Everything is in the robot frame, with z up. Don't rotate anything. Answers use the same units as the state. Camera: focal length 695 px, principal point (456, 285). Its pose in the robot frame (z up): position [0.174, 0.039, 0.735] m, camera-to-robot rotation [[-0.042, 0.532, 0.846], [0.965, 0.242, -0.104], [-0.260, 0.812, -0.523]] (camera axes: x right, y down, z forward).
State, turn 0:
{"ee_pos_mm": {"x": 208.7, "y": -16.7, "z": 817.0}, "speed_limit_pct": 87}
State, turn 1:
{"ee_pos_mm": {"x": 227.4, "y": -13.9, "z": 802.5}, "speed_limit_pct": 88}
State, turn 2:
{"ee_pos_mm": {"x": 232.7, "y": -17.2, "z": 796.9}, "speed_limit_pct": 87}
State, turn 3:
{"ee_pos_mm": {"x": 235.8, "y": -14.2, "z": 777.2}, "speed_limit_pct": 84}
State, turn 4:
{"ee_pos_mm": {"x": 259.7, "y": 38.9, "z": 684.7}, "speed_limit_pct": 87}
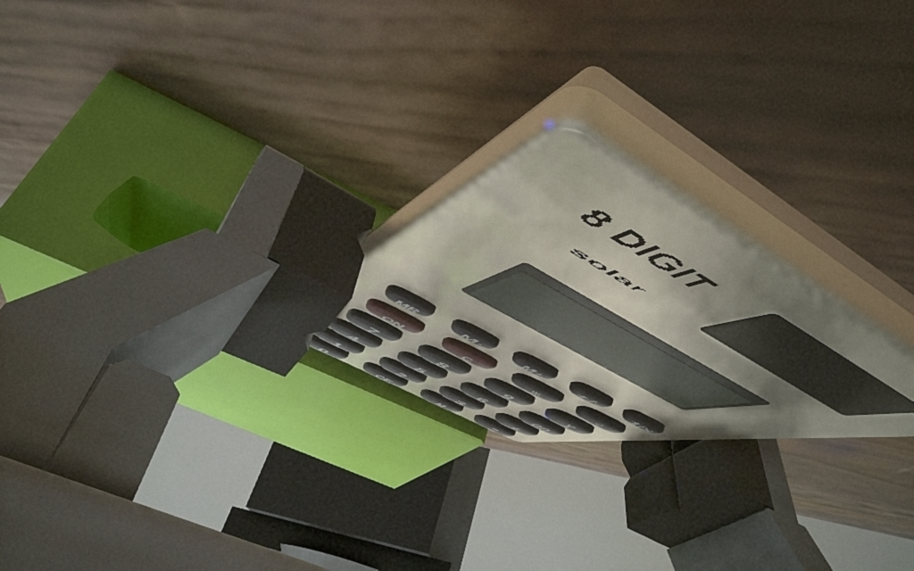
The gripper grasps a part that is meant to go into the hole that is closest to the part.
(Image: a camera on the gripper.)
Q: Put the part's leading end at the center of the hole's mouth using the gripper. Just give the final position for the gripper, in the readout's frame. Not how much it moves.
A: {"x": 256.3, "y": 5.9, "z": 672.5}
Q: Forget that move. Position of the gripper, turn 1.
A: {"x": 227.4, "y": -13.9, "z": 802.5}
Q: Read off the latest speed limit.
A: 87%
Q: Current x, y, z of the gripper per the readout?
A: {"x": 259.7, "y": 38.9, "z": 684.7}
